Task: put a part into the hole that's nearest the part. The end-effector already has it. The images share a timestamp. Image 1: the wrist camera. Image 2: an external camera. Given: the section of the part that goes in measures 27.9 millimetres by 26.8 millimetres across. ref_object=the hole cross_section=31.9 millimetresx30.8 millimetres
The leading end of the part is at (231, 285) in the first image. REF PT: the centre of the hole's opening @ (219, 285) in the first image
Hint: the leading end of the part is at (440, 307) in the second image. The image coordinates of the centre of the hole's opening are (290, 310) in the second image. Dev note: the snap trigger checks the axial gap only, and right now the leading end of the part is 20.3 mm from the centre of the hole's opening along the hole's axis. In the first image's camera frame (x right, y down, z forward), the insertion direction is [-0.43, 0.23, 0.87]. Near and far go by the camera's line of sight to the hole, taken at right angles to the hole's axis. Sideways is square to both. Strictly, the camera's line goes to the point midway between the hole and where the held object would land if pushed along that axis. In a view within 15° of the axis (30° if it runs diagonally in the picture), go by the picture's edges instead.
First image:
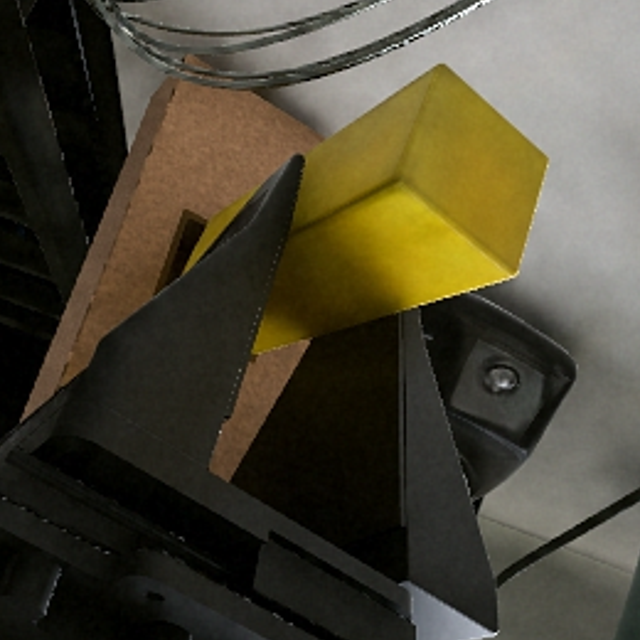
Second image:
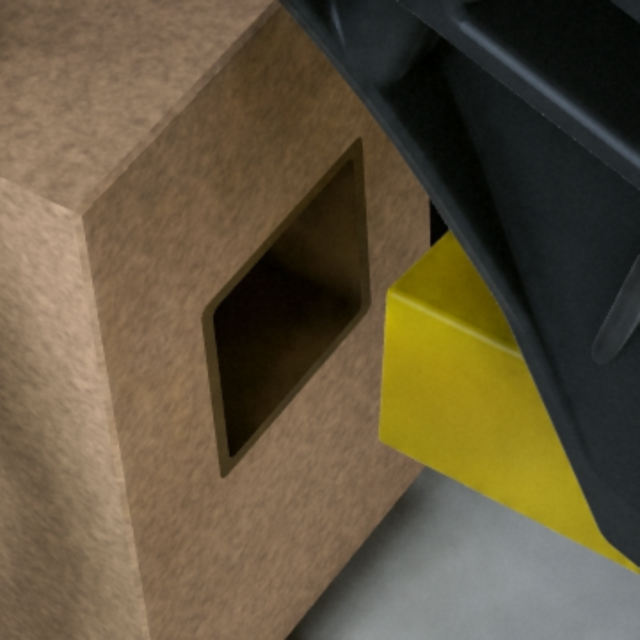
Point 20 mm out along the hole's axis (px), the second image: (418, 371)
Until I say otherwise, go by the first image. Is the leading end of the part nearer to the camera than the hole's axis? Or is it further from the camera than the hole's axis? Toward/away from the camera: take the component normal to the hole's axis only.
Nearer
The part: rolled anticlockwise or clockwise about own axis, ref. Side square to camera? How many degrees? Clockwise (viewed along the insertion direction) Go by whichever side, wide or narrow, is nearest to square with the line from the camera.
Anticlockwise, 34°
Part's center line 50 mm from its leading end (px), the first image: (355, 227)
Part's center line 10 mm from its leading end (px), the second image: (506, 339)
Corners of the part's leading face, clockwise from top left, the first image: (210, 216), (290, 274), (254, 356), (167, 298)
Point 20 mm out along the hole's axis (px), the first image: (254, 267)
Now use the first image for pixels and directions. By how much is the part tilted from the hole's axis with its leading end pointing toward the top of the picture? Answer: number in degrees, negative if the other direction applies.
1
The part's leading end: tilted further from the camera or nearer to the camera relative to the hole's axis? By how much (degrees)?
0°
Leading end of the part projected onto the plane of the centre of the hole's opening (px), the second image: (308, 245)
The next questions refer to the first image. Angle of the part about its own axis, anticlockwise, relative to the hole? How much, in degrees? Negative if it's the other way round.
-8
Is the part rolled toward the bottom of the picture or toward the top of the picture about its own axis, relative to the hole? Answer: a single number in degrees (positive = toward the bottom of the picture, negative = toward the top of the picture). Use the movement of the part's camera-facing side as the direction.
-8
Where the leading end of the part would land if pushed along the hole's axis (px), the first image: (197, 303)
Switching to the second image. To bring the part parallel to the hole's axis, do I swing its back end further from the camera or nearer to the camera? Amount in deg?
Further, 1°
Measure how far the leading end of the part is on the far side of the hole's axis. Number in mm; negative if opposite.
-3.9
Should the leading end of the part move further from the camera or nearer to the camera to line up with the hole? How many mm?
Further, 3.9 mm
